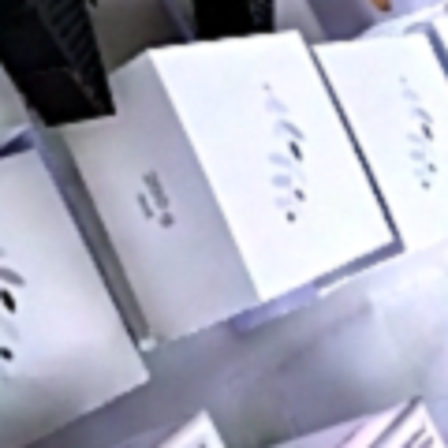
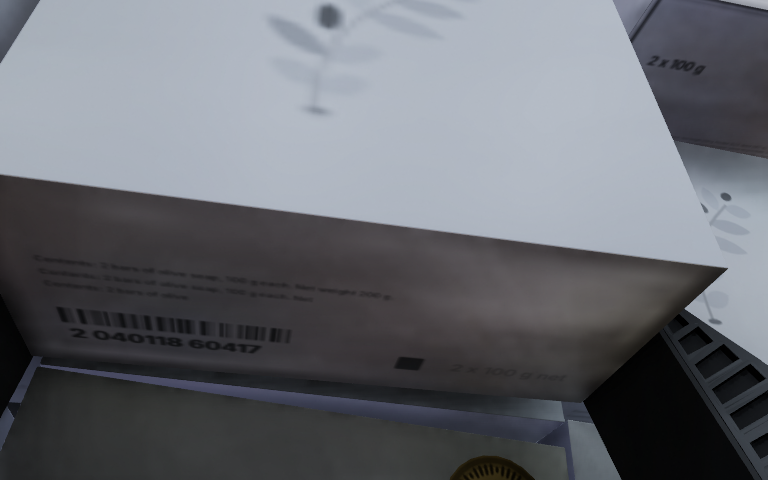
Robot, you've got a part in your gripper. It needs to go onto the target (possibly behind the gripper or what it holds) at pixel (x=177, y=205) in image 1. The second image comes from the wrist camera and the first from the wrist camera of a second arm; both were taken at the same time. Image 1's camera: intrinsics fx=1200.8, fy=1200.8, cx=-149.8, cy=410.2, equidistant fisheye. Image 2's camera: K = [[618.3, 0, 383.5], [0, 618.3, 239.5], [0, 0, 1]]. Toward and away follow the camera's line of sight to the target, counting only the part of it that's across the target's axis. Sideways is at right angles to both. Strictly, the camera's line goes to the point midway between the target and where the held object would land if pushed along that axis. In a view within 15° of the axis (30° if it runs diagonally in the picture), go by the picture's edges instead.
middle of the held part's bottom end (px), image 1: (187,200)
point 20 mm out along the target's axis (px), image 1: (214,184)
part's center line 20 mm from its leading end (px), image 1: (227,180)
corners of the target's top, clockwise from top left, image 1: (32,121), (204,83), (299,281), (141,353)
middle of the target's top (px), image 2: (336,219)
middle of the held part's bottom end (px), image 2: (336,205)
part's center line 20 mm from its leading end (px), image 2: (350,141)
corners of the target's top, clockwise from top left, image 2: (152,54), (515,131), (566,424), (36,365)
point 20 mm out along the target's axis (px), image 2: (355,161)
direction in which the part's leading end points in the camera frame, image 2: [-0.20, 0.61, 0.77]
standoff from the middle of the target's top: 4.6 mm
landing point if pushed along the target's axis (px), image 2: (332,217)
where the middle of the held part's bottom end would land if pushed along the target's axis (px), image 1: (179,205)
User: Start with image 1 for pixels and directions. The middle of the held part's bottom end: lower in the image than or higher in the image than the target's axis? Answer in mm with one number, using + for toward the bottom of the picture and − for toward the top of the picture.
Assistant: 0.4
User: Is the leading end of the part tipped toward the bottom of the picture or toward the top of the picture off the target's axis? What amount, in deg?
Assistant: up, 2°
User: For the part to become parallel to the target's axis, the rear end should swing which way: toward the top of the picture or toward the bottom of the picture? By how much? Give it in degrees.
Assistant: up, 2°
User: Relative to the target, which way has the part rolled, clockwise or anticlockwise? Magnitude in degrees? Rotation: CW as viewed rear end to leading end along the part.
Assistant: 0°
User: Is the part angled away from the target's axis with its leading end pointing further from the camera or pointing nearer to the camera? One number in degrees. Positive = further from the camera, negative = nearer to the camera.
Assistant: -3
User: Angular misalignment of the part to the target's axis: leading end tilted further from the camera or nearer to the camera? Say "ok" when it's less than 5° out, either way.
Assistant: ok
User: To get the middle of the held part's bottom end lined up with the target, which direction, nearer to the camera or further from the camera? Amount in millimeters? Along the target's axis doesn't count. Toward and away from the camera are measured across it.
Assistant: nearer, 1.1 mm
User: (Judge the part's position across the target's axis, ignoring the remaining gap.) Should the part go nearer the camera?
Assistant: Yes
